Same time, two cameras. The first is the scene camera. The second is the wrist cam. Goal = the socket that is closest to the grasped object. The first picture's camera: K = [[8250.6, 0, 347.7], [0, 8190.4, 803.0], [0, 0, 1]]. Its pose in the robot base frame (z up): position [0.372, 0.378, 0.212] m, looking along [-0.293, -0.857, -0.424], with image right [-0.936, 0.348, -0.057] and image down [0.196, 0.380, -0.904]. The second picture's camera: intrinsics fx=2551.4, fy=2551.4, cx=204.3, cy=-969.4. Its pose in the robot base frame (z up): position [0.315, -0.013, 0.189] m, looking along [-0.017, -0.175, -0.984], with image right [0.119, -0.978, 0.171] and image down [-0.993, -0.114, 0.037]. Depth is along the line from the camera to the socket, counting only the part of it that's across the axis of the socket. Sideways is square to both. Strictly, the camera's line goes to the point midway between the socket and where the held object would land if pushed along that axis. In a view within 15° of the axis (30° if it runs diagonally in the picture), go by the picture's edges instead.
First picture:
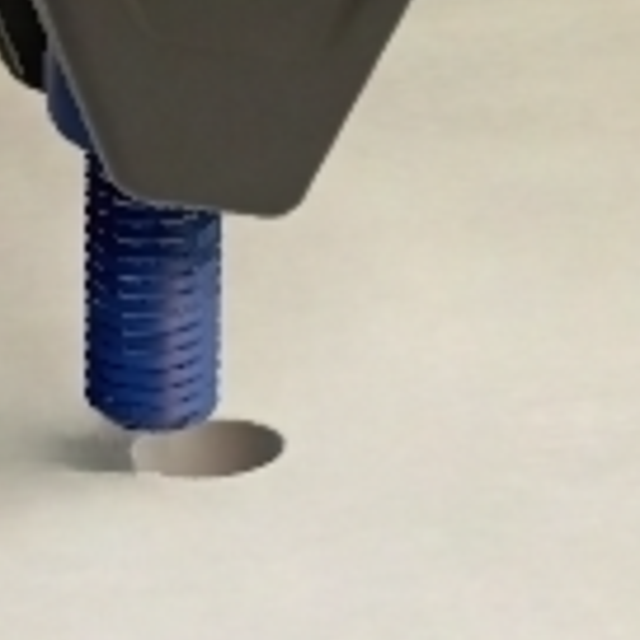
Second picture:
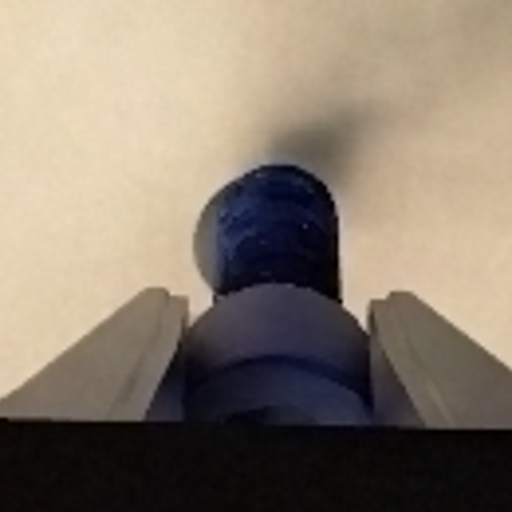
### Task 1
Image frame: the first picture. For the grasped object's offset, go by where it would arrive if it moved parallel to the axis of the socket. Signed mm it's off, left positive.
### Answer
3 mm
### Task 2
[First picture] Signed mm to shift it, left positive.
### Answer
-3 mm
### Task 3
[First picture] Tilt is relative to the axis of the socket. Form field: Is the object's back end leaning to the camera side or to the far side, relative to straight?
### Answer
The back end leans 11° to the camera side.
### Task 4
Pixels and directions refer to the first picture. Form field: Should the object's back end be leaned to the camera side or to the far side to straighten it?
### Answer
The back end should be leaned 11° to the far side.
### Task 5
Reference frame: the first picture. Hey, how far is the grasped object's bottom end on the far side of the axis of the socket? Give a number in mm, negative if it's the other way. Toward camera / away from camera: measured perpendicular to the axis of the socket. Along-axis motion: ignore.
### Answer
-1
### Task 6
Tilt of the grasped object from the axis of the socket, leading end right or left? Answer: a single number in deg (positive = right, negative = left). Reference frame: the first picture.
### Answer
-4
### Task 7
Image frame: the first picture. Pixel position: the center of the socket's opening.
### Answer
(207, 447)
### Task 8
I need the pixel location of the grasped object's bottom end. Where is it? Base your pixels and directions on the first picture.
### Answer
(151, 398)
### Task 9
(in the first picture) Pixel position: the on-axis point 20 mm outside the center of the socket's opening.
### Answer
(185, 136)
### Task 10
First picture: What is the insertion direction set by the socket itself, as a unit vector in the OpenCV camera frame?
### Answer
[0.06, 0.90, 0.42]
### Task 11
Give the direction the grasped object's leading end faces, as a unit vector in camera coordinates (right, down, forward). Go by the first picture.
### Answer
[-0.02, 0.81, 0.59]
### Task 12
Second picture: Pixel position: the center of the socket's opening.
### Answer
(261, 239)
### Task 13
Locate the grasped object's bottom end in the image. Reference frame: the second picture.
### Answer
(277, 219)
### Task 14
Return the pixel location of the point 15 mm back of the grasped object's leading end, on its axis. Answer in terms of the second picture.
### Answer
(277, 340)
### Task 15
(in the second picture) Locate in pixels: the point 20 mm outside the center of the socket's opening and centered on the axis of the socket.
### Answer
(326, 407)
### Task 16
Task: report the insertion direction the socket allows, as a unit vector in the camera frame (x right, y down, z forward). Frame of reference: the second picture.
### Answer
[-0.17, -0.04, 0.98]
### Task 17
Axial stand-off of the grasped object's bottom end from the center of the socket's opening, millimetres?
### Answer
4 mm
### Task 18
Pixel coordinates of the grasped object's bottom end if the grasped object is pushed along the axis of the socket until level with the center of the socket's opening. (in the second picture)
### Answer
(266, 191)
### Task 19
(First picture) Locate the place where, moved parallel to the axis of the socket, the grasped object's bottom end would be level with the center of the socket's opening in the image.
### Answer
(155, 457)
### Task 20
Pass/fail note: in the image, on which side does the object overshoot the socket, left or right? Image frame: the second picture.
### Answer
Right
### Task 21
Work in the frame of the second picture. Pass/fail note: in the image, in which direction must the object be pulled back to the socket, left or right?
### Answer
Left
